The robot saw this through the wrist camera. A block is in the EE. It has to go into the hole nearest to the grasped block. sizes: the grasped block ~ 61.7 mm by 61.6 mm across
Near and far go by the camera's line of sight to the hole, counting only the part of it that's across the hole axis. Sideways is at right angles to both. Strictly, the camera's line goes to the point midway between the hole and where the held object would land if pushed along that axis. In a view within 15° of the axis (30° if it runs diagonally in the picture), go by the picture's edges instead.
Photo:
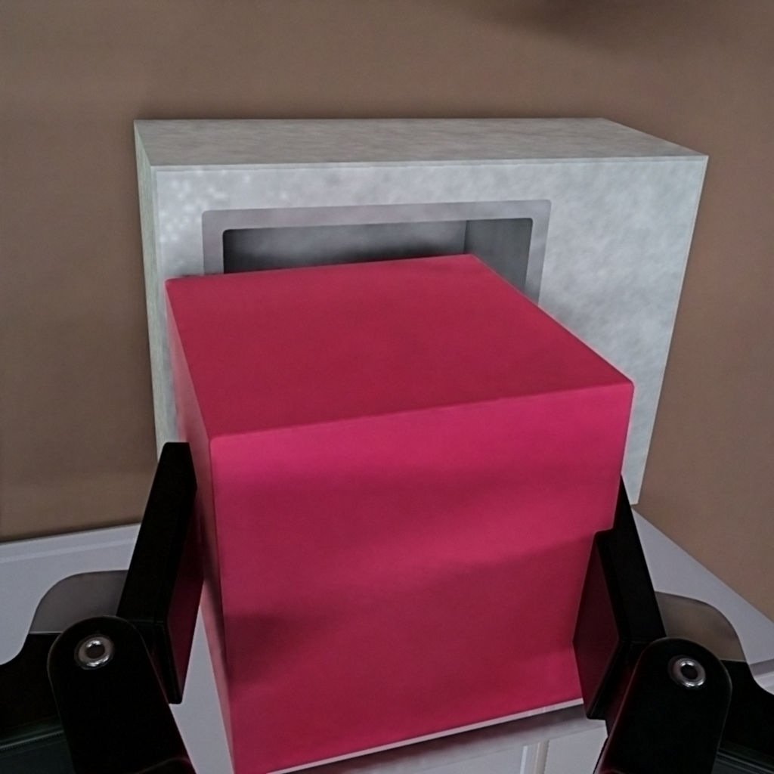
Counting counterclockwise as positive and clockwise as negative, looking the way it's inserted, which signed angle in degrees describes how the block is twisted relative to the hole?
1.7°
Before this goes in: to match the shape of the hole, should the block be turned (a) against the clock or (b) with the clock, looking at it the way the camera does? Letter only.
b
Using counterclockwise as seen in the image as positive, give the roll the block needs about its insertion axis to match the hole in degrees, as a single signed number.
-1.7
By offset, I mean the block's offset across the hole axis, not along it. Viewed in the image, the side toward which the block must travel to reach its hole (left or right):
Right
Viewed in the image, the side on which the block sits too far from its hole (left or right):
Left
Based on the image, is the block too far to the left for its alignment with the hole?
Yes
